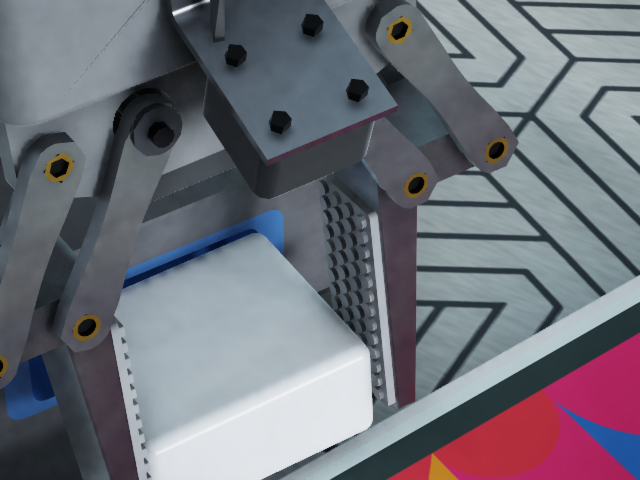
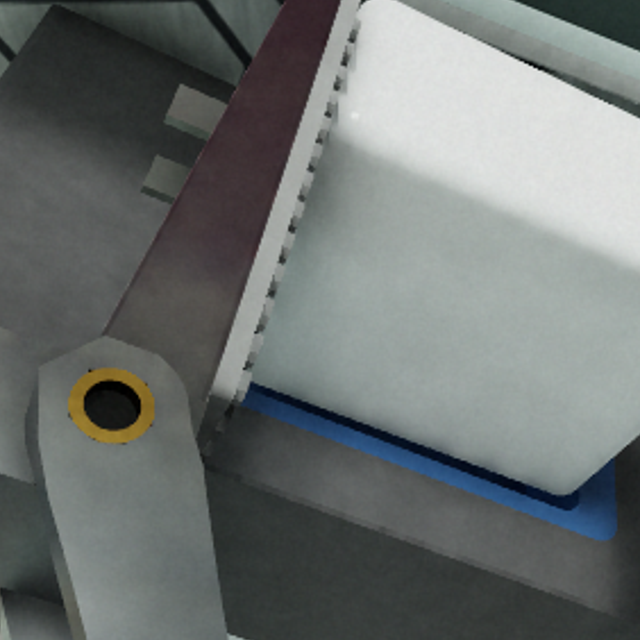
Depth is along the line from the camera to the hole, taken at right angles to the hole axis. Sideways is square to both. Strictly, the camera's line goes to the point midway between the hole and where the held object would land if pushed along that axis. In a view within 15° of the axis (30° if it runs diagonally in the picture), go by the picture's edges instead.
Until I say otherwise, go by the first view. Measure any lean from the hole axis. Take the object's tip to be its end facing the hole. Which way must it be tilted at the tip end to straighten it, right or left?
right

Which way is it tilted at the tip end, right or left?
left

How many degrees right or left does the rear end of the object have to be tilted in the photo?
3° left.

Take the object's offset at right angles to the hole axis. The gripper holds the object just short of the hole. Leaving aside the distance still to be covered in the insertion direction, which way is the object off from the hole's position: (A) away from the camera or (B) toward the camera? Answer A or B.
B

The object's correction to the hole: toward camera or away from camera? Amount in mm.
Away from camera, 2 mm.

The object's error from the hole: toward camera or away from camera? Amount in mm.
Toward camera, 2 mm.

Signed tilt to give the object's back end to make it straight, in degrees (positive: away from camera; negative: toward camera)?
+5°

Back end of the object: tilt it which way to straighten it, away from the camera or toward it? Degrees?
Away from the camera, 5°

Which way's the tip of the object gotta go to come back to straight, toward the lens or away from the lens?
Toward

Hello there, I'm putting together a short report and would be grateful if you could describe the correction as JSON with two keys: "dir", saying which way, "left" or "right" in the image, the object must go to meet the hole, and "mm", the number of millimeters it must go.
{"dir": "left", "mm": 2}

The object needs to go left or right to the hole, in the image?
Left
